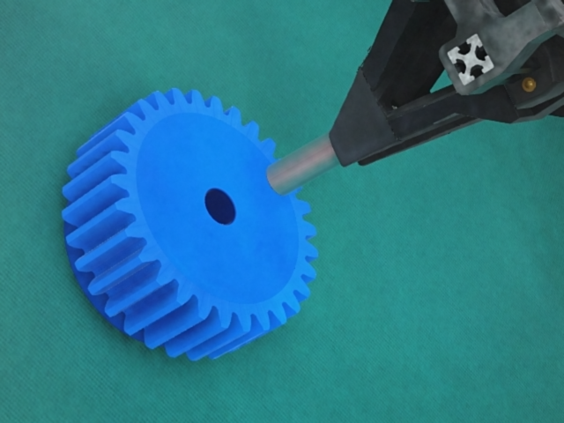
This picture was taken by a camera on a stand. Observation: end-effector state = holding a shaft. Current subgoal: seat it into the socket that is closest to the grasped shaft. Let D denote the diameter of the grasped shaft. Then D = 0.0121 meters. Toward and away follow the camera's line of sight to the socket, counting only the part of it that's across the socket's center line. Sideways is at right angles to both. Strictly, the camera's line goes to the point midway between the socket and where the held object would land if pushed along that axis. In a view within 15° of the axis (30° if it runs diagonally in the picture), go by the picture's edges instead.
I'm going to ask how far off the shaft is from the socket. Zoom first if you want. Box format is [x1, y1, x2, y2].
[170, 120, 360, 310]
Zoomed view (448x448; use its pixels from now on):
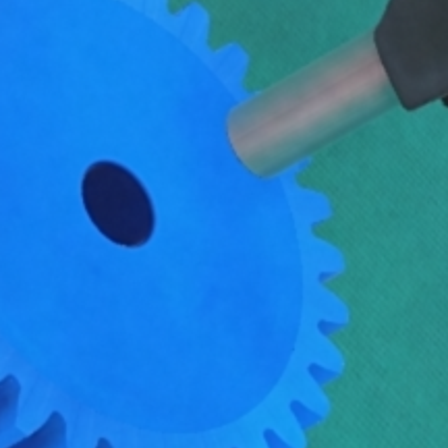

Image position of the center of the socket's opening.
(119, 203)

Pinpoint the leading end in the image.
(251, 143)

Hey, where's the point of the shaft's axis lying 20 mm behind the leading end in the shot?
(352, 85)

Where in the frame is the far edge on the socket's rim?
(144, 187)

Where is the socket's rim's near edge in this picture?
(93, 219)

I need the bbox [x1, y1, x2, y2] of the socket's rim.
[84, 162, 153, 244]

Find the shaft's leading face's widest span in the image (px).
80 px

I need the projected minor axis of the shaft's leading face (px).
41 px

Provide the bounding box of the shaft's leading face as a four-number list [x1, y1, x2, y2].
[224, 107, 277, 180]

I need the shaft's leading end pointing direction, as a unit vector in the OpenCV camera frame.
[-0.75, 0.42, 0.51]

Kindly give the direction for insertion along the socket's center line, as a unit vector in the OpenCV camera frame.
[-0.66, 0.40, 0.64]

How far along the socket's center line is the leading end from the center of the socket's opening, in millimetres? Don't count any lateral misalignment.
29.5 mm

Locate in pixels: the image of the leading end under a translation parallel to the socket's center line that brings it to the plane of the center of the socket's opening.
(126, 222)

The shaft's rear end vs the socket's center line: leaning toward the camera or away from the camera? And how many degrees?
Away, 8.6°

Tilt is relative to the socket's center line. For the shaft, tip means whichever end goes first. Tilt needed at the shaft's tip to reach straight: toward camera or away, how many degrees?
Away, 8.6°
